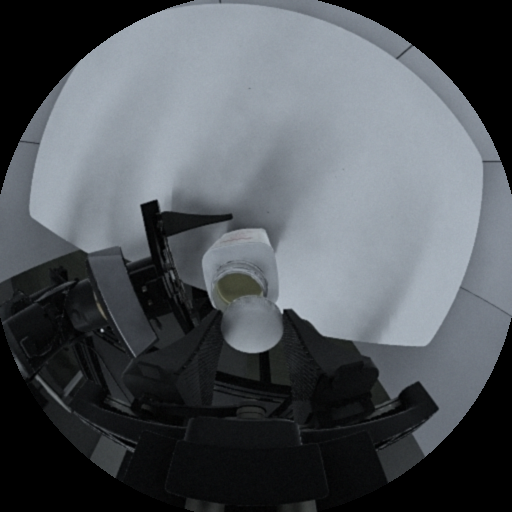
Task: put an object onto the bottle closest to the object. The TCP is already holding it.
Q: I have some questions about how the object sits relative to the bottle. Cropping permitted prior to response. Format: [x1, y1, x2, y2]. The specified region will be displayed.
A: [160, 240, 310, 390]
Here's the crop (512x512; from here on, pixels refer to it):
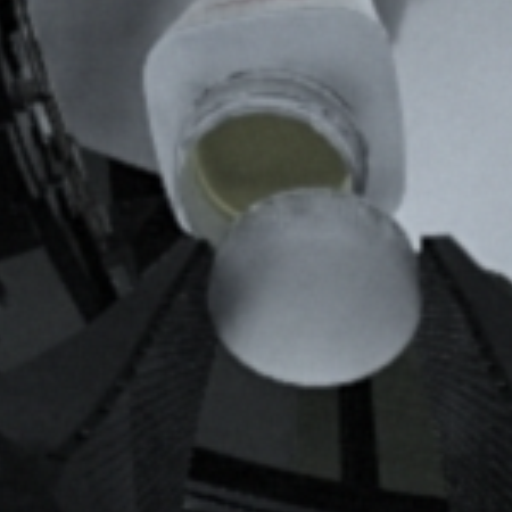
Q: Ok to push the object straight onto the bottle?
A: Not yet. Shift the object 11.1 mm left and 16.2 mm closer to the camera. Then push it straight on.
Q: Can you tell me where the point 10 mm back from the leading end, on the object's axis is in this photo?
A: (315, 308)
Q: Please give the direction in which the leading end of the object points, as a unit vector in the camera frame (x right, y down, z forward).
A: [-0.01, -0.23, 0.97]
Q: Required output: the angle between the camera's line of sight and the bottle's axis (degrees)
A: 28
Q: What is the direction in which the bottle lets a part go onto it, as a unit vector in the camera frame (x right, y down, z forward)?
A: [0.00, -0.26, 0.97]
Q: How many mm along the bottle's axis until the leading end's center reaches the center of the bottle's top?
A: 2.6 mm
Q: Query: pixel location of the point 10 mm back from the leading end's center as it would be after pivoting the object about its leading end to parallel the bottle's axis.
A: (315, 309)
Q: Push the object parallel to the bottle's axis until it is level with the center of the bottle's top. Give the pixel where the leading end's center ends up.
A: (316, 270)
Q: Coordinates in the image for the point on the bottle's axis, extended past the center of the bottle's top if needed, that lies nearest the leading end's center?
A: (264, 200)
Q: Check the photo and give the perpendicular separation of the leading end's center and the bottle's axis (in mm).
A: 19.6
